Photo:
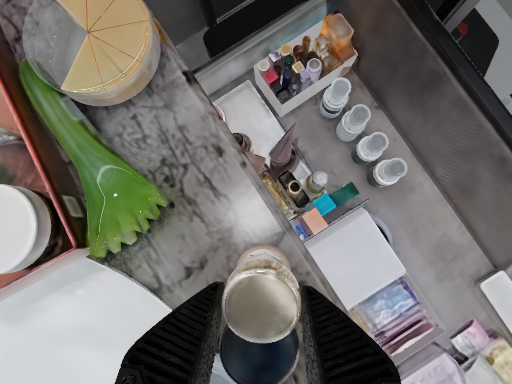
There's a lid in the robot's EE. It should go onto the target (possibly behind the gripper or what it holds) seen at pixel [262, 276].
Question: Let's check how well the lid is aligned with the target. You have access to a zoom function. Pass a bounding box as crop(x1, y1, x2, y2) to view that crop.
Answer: crop(190, 210, 320, 340)
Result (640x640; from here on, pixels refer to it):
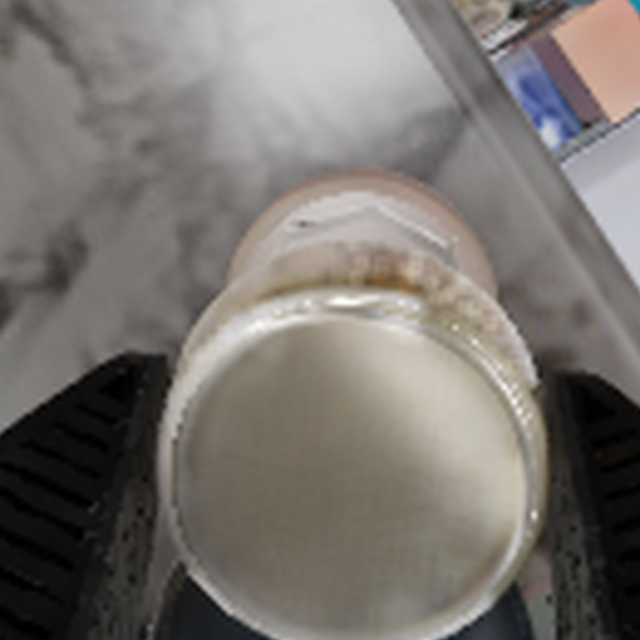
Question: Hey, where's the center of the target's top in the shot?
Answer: x=358, y=326
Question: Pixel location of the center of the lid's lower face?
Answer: x=355, y=411
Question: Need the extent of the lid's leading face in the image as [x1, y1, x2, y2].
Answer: [172, 236, 539, 580]
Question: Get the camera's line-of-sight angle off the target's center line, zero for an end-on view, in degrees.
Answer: 8°
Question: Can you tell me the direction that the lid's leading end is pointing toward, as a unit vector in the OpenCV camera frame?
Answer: [0.04, -0.17, 0.98]
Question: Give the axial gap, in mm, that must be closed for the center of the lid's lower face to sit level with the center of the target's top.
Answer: Can't tell exactly when looking along the axis: about 34 to 56 mm. A look from the side would help.
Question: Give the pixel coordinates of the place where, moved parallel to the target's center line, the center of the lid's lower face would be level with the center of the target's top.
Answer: x=361, y=340
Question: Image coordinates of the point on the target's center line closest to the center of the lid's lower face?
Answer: x=351, y=393
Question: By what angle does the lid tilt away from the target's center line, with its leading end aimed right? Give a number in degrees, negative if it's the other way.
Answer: 1
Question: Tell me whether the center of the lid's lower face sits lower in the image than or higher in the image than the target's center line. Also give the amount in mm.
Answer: Lower, 1.6 mm
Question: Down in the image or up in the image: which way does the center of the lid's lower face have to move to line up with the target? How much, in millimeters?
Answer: Up, 1.6 mm
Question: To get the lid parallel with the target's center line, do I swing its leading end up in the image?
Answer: No
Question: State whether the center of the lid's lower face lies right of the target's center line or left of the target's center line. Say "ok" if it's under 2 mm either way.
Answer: ok
